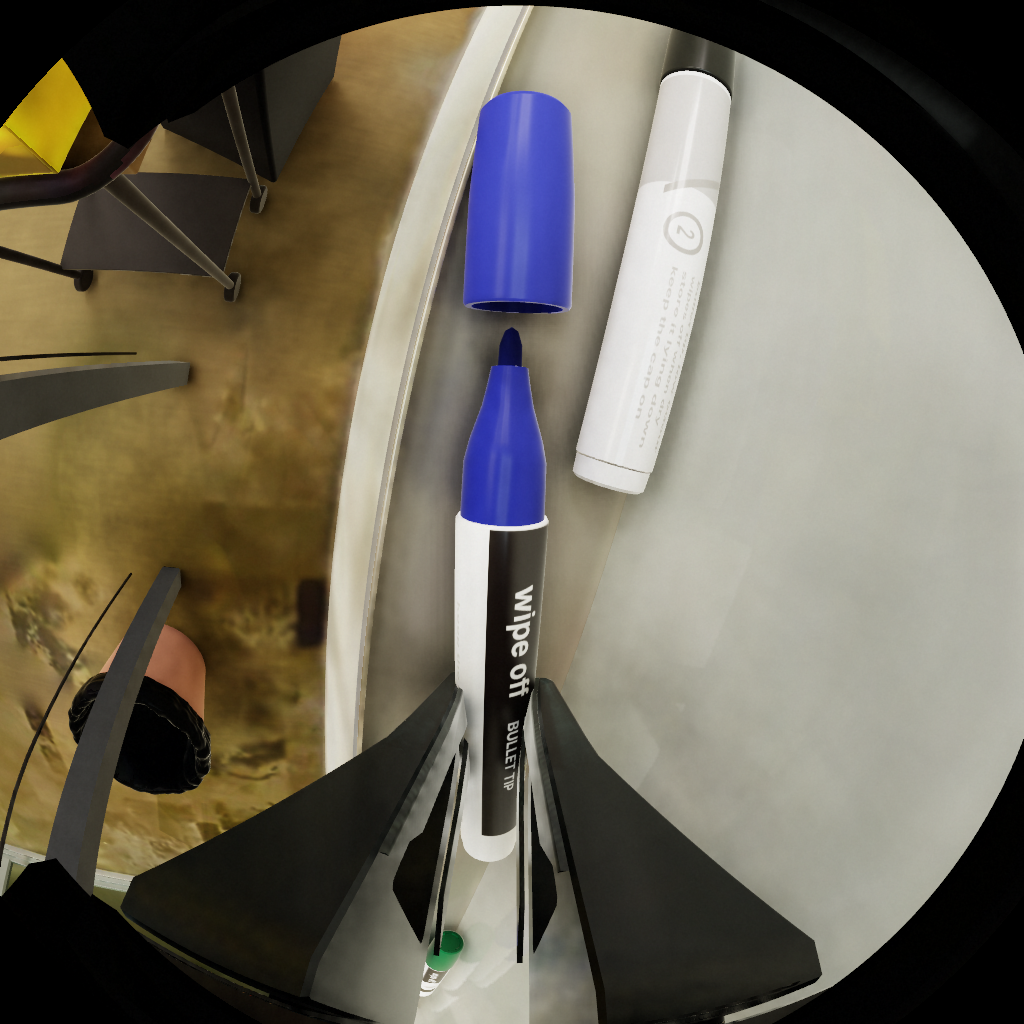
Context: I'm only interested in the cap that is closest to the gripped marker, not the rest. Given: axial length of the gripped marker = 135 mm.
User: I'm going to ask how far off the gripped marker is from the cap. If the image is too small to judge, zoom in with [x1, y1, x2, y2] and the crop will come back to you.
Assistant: [380, 280, 640, 540]
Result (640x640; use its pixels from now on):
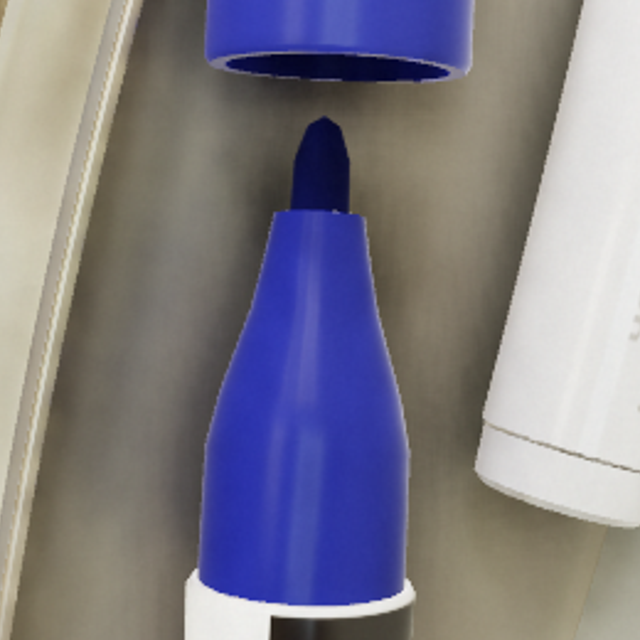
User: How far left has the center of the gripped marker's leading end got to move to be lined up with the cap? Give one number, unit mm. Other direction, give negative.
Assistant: -0.8
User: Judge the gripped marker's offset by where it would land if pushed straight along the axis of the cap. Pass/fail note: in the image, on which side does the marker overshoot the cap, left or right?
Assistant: Left
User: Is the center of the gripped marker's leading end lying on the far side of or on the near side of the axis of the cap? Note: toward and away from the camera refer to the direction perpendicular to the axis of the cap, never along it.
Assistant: Far side
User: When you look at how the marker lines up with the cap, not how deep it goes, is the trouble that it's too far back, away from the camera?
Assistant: Yes
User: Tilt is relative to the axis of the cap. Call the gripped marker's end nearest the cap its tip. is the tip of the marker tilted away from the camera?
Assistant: yes
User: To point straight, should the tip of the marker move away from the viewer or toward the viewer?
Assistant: toward
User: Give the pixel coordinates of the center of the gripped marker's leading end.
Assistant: [324, 115]
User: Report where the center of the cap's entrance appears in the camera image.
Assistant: [337, 67]
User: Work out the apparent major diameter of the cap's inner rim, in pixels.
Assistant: 225 px
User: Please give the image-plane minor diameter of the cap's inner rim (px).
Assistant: 24 px
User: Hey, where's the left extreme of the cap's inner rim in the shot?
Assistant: [225, 64]
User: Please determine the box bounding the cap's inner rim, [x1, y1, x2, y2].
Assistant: [225, 53, 449, 79]
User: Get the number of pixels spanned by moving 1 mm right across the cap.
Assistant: 14.8
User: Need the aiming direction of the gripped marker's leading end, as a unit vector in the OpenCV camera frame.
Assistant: [0.05, -0.97, -0.23]
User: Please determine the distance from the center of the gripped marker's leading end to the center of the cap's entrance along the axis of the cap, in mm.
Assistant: 3.1 mm
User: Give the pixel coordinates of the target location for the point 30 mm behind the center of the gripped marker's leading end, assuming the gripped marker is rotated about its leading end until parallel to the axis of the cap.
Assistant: [308, 508]
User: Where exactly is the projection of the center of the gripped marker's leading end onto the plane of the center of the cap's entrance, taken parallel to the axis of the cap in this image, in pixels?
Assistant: [326, 74]
